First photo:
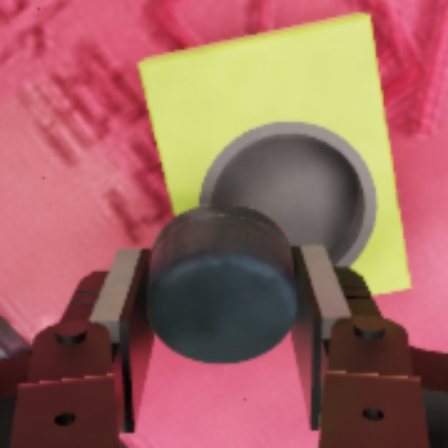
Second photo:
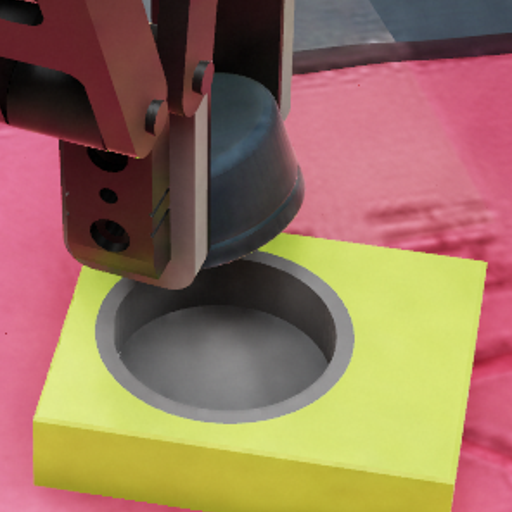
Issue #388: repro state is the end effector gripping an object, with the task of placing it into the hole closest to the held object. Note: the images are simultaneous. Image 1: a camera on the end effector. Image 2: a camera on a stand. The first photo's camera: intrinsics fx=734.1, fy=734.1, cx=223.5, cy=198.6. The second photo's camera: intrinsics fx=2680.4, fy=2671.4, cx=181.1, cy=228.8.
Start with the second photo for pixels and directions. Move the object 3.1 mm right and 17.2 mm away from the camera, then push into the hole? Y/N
No. That move goes the wrong way. Swing the object's rear end 18.2° right and 5.4° towards the camera, pivoting on its leading end. Shift the object 3.1 mm right and 17.2 mm towards the camera. Then slide it straight in.
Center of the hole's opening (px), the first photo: (287, 209)
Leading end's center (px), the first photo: (221, 260)
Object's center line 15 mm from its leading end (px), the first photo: (221, 307)
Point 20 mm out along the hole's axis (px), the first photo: (294, 237)
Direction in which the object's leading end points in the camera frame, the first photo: [-0.01, -0.57, 0.82]
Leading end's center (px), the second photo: (211, 212)
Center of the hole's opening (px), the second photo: (224, 331)
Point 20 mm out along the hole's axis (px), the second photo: (229, 237)
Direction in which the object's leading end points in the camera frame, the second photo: [0.28, 0.79, 0.55]
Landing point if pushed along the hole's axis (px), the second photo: (209, 259)
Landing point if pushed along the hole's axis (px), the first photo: (222, 244)
